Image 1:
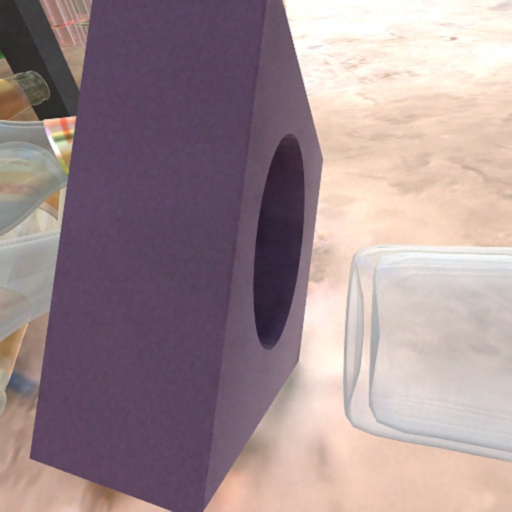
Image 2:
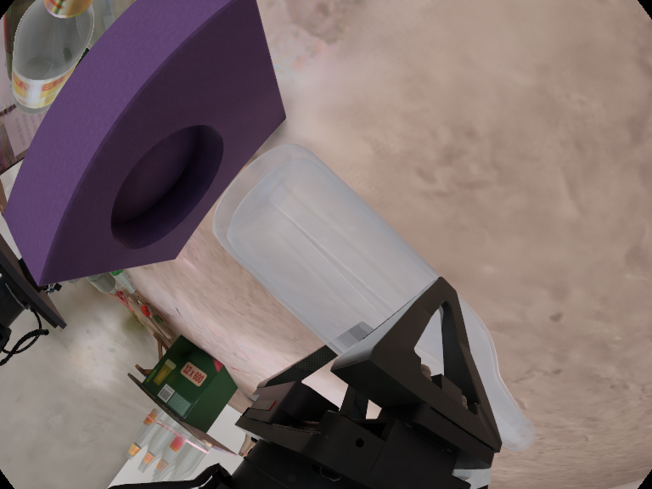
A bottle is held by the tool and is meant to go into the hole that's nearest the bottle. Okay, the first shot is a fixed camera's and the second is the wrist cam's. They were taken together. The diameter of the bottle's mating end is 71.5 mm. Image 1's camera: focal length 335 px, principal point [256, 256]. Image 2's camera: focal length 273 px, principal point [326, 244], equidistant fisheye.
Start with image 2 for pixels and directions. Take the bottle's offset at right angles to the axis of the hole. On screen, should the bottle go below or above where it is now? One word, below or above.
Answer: below
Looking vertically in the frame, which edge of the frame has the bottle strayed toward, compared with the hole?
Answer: The top edge
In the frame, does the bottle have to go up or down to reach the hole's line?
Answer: It has to go down in the frame.
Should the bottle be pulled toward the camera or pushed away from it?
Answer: pulled
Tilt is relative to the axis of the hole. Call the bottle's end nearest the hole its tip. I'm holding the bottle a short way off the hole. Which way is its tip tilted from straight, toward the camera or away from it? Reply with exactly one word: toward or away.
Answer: away
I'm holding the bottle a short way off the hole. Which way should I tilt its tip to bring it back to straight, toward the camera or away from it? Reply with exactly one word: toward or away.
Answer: toward
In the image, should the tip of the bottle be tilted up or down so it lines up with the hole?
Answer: down
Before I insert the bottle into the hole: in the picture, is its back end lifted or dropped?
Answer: Dropped
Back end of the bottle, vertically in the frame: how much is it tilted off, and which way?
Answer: 5°, down
